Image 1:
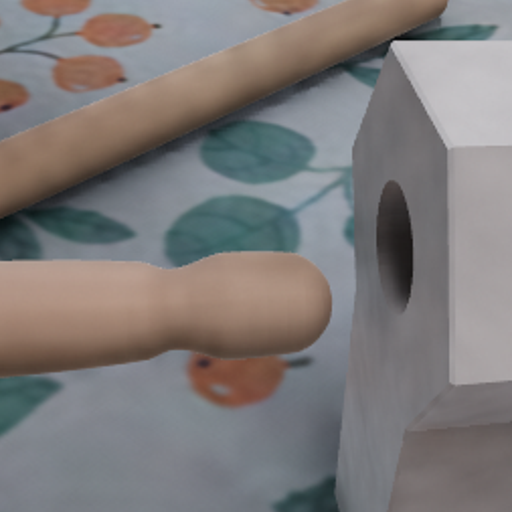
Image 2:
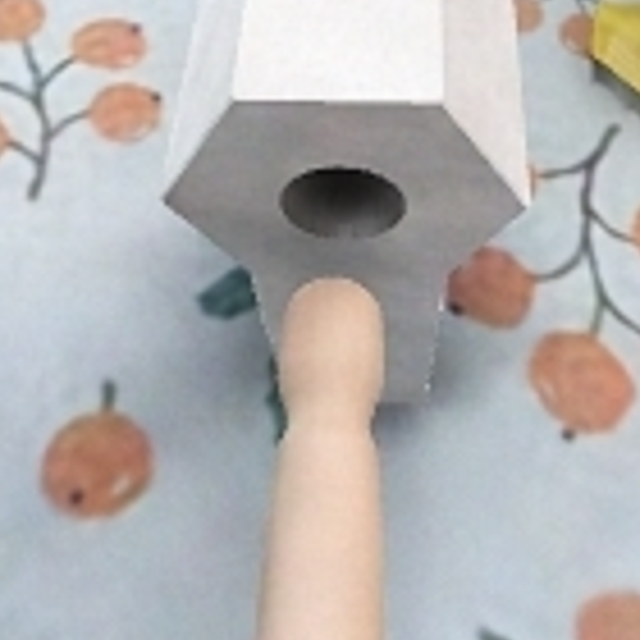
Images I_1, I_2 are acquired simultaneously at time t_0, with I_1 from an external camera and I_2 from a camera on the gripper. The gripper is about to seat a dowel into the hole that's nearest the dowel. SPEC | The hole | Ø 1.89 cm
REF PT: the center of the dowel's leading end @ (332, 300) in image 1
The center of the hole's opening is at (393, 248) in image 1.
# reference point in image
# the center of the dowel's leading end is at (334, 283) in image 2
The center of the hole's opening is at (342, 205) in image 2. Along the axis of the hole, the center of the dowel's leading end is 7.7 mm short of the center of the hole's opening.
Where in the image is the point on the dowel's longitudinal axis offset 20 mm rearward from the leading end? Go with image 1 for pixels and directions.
(193, 308)
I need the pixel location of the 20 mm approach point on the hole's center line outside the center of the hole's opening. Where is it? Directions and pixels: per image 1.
(250, 255)
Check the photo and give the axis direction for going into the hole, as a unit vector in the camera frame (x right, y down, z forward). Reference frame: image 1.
[0.97, -0.07, 0.25]
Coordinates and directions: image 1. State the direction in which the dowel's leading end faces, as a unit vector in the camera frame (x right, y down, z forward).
[0.96, -0.06, 0.27]
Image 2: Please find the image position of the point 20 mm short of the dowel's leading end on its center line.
(329, 408)
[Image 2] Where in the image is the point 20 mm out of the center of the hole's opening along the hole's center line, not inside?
(335, 325)
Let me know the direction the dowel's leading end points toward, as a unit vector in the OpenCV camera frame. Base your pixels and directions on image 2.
[0.03, -0.74, 0.67]
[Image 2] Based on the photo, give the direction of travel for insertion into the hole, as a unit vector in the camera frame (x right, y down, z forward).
[0.05, -0.76, 0.65]
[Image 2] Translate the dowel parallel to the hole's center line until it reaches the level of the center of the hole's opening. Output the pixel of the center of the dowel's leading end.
(337, 240)
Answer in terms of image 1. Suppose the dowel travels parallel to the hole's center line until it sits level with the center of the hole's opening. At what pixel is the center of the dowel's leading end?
(383, 297)
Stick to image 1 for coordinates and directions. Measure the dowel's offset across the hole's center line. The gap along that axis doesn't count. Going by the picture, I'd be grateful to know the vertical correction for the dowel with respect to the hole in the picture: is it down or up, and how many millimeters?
Up, 6.9 mm
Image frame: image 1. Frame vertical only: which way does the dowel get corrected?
Toward the top
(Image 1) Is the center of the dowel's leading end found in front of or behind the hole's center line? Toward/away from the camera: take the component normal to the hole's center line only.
behind
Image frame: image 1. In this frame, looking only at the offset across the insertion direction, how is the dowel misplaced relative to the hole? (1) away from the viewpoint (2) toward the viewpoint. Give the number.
1
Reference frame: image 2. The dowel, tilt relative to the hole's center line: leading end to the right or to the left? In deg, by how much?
1° left
